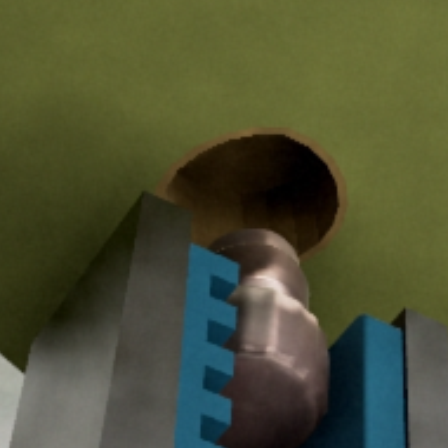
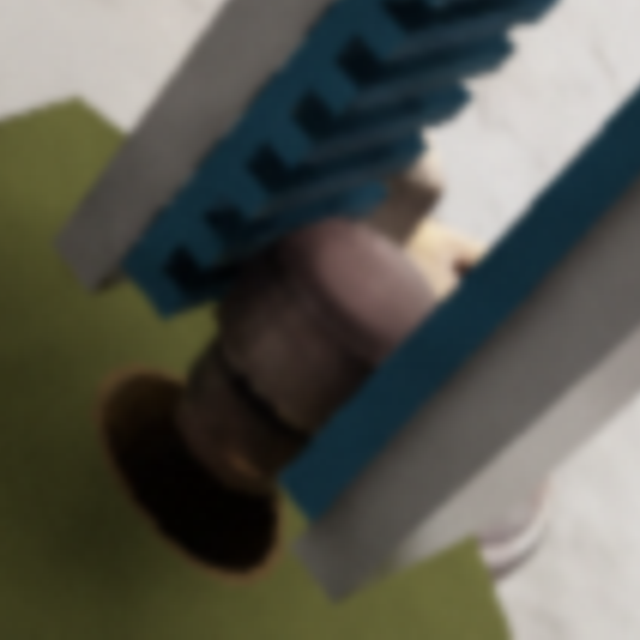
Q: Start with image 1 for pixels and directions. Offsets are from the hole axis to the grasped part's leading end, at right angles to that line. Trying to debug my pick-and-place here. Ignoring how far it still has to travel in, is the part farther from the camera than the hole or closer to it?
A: Farther

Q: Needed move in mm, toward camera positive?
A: 2 mm

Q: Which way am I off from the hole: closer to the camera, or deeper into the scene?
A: Deeper into the scene.

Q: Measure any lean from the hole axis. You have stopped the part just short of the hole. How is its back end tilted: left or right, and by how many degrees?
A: Left, 7°

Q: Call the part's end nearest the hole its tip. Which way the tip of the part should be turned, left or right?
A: It should be turned to the left.

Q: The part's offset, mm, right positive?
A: -1 mm
